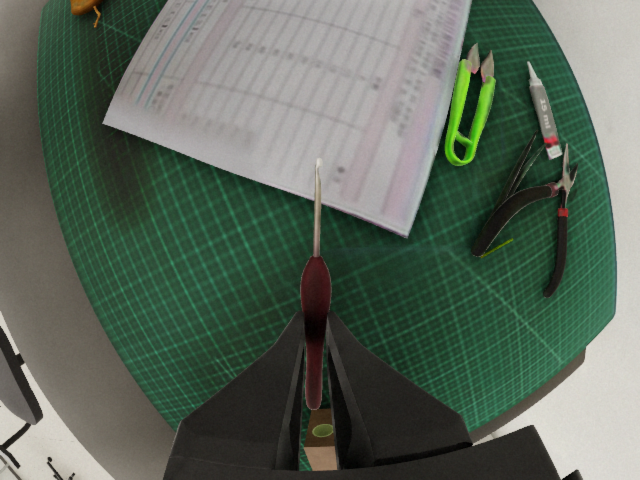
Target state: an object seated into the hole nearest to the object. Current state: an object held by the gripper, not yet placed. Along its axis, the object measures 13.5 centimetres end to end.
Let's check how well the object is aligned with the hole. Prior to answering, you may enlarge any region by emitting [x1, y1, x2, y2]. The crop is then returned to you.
[260, 370, 360, 470]
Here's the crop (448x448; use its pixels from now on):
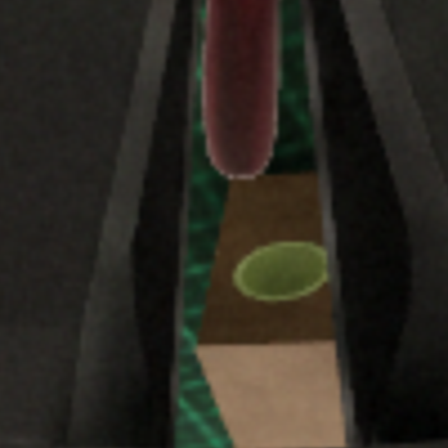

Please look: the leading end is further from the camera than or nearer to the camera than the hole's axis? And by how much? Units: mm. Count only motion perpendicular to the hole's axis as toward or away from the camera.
Nearer, 3.8 mm

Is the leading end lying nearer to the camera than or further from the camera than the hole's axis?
Nearer

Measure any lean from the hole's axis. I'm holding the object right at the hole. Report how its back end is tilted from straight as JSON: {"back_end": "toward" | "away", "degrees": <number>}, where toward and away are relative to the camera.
{"back_end": "toward", "degrees": 18}

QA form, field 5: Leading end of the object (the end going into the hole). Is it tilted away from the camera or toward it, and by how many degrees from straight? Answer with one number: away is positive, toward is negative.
18°

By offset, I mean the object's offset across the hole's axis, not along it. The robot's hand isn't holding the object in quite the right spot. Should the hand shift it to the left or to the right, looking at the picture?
It should shift it to the right.

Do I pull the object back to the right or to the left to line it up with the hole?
right

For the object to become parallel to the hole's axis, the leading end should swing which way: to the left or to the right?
Right

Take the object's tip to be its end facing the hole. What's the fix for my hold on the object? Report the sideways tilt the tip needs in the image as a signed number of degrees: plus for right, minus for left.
9°
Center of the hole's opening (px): x=283, y=270
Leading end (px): x=240, y=166
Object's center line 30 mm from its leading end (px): x=242, y=34
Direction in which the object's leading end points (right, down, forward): [-0.03, 0.91, 0.41]
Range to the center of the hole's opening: 19.2 cm
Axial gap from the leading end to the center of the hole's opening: 26.3 mm
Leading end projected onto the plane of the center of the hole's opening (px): x=277, y=291
